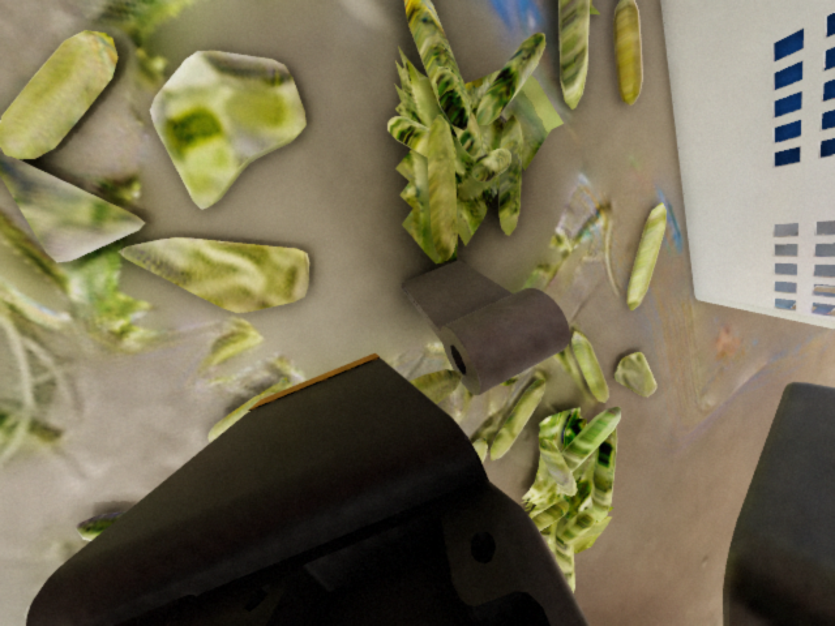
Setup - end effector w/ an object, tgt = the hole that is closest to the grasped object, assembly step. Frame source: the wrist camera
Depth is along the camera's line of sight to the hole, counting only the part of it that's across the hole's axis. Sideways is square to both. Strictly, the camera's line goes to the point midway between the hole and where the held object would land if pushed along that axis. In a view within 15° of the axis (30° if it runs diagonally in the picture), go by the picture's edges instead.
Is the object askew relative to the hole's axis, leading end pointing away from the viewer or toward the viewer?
Toward
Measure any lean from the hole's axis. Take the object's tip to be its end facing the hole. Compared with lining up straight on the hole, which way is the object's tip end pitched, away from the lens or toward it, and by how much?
Toward the lens, 4.6°
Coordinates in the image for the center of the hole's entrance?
(458, 360)
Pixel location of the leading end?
(461, 373)
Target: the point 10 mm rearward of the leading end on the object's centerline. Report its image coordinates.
(439, 384)
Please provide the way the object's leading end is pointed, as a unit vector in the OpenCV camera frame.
[0.91, -0.40, 0.12]
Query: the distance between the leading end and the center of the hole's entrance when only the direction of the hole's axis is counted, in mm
1 mm
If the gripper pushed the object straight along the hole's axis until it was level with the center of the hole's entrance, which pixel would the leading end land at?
(464, 372)
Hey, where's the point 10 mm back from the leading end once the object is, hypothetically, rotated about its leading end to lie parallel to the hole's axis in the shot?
(440, 384)
